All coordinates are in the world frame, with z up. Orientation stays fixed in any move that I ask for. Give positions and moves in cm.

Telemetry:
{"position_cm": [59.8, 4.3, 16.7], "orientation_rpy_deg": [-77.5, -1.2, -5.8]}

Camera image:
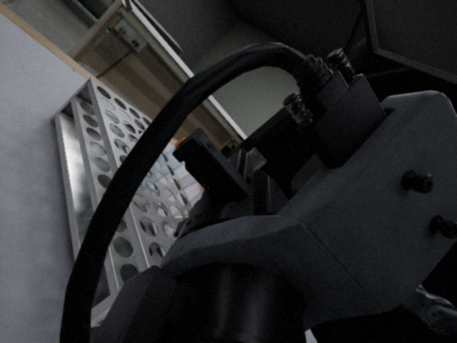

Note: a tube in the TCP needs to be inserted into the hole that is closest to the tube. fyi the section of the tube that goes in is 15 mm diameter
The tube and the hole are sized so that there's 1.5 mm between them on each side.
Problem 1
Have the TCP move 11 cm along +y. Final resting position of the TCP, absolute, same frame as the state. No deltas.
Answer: [59.8, 15.3, 16.7]
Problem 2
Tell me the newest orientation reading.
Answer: [-77.5, -1.2, -5.8]
